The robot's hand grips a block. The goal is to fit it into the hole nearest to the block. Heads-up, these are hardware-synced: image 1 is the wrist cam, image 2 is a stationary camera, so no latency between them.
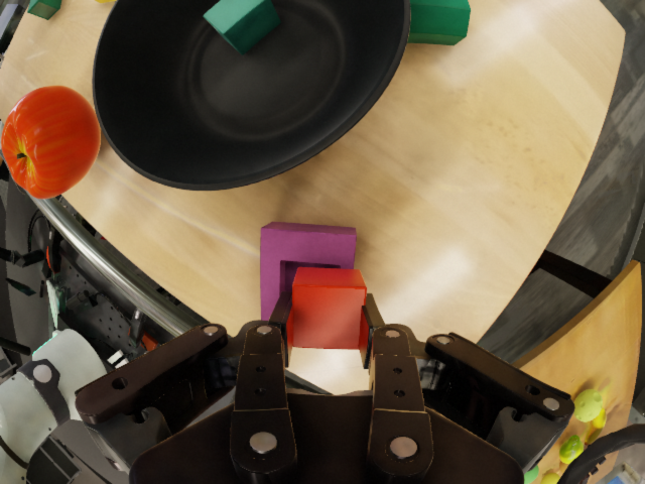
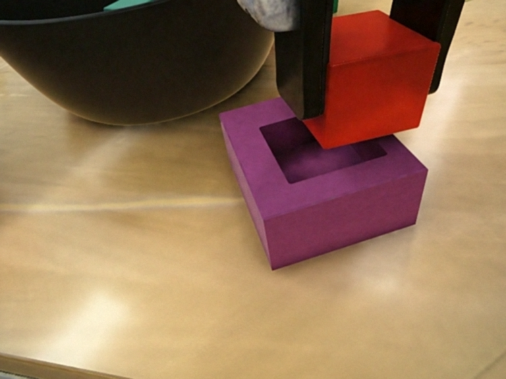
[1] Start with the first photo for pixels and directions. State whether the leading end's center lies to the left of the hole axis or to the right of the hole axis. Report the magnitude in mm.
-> right, 10.8 mm
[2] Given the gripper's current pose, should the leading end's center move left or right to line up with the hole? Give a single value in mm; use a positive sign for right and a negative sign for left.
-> -10.8
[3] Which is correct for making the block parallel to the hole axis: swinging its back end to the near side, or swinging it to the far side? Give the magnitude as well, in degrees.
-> far side, 2°
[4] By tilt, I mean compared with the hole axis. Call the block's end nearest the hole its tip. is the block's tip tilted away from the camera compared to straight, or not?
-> yes
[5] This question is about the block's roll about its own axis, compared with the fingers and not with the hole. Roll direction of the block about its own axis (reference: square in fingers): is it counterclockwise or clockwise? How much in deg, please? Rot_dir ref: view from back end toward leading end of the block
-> 0°
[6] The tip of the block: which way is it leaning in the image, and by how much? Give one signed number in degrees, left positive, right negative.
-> 5°
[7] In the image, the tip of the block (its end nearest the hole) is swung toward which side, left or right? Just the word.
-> left
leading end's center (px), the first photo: (327, 296)
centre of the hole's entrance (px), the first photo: (308, 291)
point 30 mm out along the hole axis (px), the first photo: (299, 314)
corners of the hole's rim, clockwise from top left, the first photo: (280, 259), (340, 265), (335, 320), (279, 314)
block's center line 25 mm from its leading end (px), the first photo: (327, 317)
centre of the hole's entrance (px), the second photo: (318, 139)
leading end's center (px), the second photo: (348, 113)
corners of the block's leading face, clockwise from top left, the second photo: (285, 100), (367, 83), (420, 128), (323, 151)
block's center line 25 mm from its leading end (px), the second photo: (357, 39)
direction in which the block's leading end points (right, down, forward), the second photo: [0.06, 0.74, 0.67]
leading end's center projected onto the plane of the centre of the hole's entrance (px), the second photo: (347, 130)
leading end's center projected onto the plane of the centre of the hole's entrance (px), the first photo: (328, 291)
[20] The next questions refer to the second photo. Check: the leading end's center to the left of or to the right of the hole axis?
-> right
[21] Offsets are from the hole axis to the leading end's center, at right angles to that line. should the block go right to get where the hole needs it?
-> no
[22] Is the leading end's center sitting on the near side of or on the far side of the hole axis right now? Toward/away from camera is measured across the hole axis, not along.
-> far side
